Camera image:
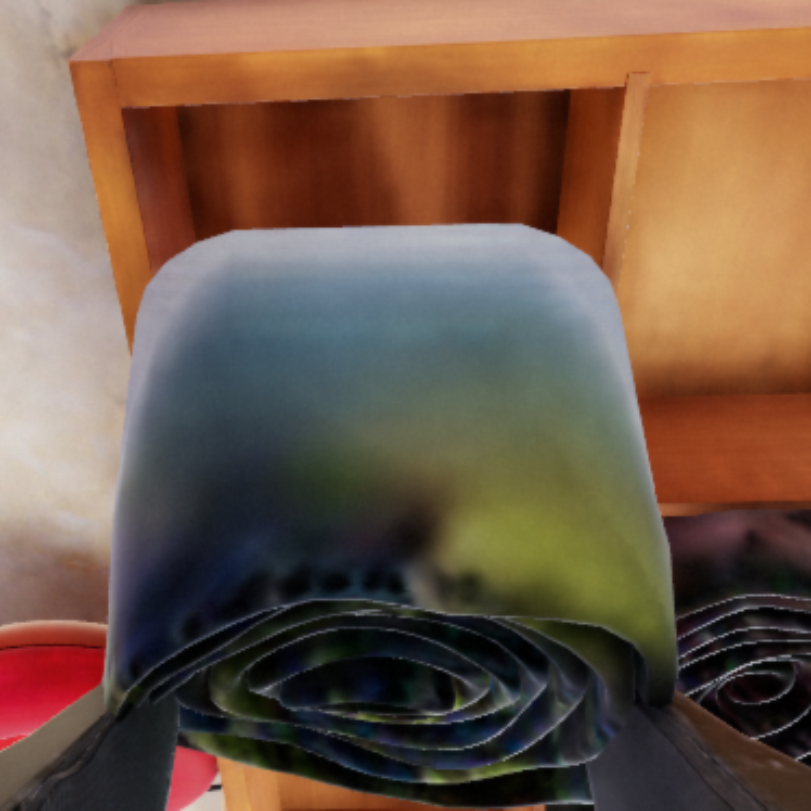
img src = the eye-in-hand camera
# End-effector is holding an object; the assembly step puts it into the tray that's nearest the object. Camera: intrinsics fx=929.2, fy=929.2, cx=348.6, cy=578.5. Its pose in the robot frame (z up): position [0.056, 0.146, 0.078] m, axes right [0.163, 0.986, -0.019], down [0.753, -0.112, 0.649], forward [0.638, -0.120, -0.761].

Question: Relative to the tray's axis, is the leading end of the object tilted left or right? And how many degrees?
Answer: 0 degrees

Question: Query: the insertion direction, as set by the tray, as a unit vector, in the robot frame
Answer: [0.00, 0.00, -1.00]

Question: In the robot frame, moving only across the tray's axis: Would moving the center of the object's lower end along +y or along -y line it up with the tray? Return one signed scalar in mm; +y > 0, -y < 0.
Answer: 1.1

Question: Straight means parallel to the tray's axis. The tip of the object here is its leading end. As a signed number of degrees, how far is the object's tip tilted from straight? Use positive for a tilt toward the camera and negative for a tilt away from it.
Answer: +21°

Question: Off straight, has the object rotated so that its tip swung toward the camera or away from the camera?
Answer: Toward the camera

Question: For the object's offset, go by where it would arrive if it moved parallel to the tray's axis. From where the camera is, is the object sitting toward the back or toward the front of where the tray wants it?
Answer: back

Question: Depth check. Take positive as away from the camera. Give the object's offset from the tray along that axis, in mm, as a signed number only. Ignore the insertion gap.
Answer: +5.9

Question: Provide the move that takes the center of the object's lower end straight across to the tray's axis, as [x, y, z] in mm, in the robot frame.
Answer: [-5.8, 1.1, 0.0]

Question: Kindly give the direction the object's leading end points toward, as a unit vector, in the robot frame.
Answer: [-0.35, 0.06, -0.94]

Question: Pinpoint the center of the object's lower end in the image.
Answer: (375, 401)

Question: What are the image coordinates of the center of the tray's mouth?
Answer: (377, 334)

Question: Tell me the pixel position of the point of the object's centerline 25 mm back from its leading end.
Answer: (375, 518)

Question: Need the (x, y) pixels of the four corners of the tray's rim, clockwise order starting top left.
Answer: (118, 106), (628, 84), (571, 506), (195, 515)

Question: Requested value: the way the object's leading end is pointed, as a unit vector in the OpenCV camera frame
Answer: [0.01, -0.88, 0.48]

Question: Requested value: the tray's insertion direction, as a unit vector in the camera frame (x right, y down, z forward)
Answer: [0.02, -0.65, 0.76]

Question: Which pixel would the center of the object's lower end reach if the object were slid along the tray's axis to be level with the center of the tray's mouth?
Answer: (375, 363)
